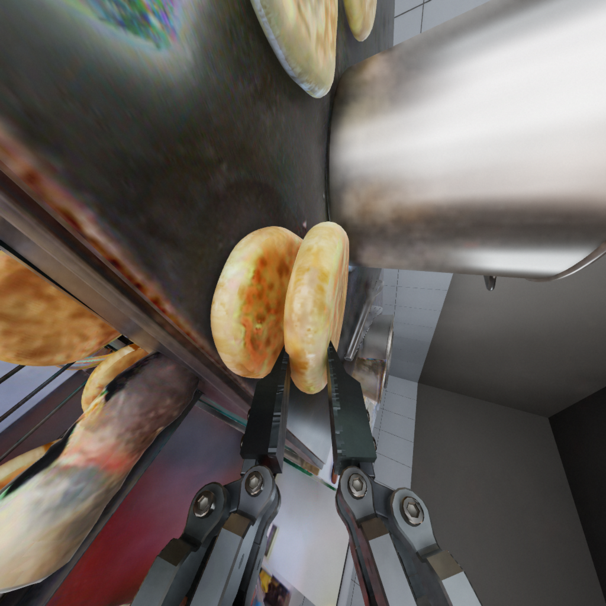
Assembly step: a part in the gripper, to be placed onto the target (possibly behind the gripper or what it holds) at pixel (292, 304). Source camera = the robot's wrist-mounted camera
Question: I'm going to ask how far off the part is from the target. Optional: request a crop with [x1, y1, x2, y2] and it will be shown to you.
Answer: [150, 130, 400, 380]
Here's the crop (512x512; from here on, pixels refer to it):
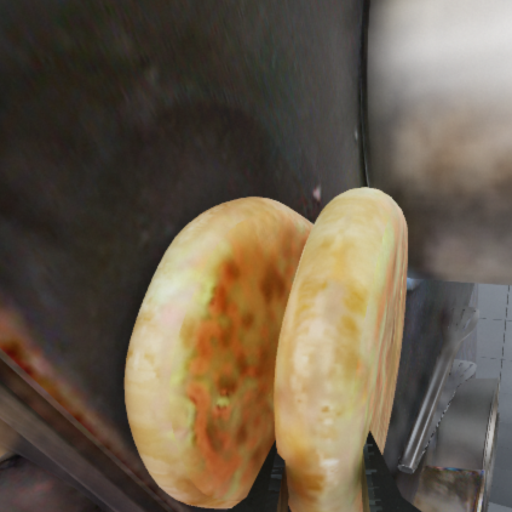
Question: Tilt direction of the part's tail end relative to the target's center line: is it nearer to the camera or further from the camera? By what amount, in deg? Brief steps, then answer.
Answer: Leading end at (325, 356)
20 mm back along its center line: (378, 362)
If it were straight, that would be at (375, 363)
The difference has a component of 3.5 px further from the camera
At about 0.89 px/mm, that's 3.5 / 0.89 = 3.9 mm
Its tail end leans asin(3.9 / 20) = 11° that way, so its leading end points nearer to the camera
Answer: 11° further
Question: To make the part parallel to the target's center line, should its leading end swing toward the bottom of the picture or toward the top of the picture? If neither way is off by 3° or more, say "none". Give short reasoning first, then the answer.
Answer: Leading end at (325, 356)
20 mm back along its center line: (378, 362)
If it were straight, that would be at (375, 363)
The difference has a component of 0.9 px toward the top of the picture
At about 2.82 px/mm, that's 0.9 / 2.82 = 0.3 mm
Its tail end leans asin(0.3 / 20) = 1° that way, so its leading end points toward the bottom of the picture
Answer: none
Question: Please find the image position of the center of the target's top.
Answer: (292, 356)
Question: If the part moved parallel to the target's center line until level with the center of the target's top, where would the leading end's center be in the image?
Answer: (294, 351)
